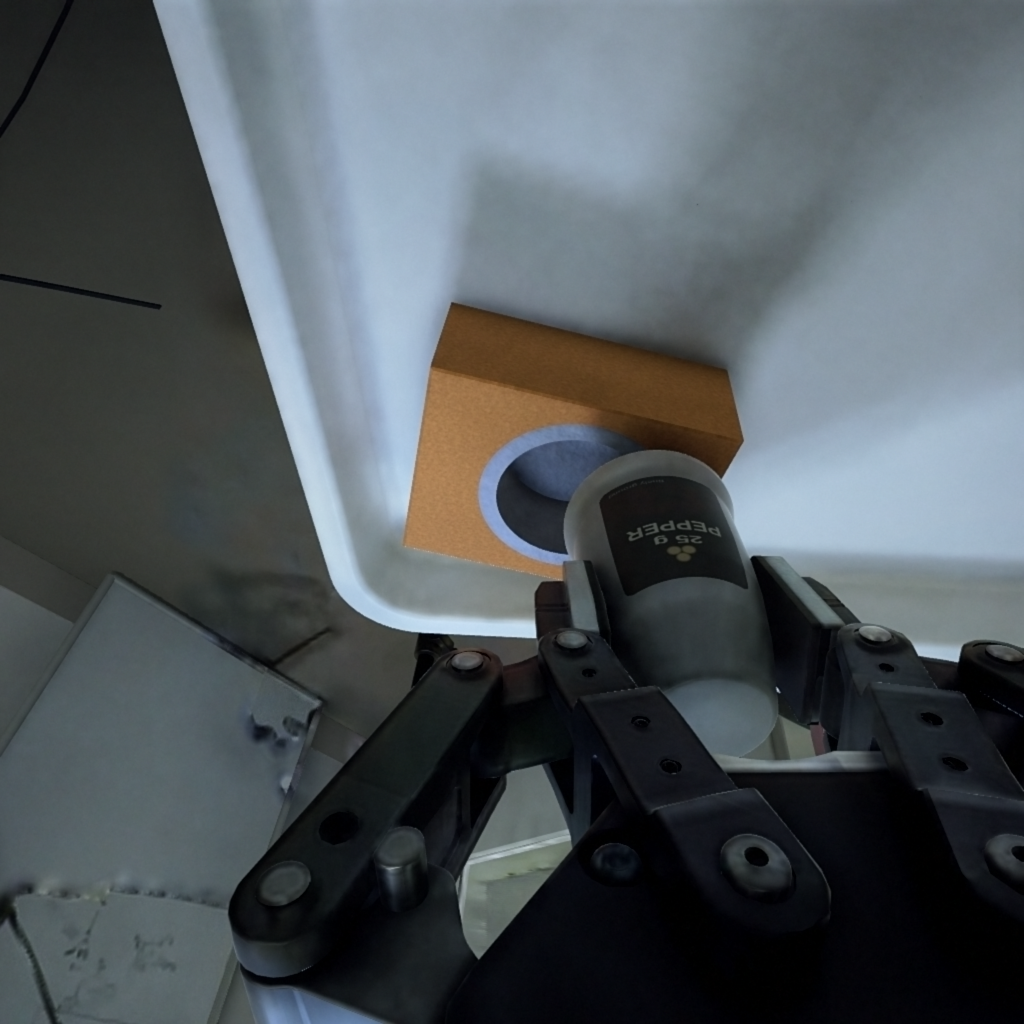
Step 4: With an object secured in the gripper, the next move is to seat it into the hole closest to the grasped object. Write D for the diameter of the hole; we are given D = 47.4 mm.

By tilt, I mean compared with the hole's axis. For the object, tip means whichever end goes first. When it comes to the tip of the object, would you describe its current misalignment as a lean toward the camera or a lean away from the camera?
Away

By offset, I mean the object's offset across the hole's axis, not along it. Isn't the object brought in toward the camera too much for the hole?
Yes

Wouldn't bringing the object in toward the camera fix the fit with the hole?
No

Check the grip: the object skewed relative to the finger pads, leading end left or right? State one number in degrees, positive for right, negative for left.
0

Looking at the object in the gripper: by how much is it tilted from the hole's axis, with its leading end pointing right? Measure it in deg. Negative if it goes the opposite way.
-6

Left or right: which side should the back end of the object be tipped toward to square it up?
Left
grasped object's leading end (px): (646, 522)
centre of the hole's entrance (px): (572, 501)
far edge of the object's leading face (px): (646, 587)
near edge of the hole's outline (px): (569, 440)
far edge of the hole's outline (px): (575, 555)
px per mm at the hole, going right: 3.3
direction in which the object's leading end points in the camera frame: [0.00, -0.55, 0.84]
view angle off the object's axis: 36°
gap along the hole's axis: 15.1 mm
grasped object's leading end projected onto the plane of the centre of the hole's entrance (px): (644, 486)
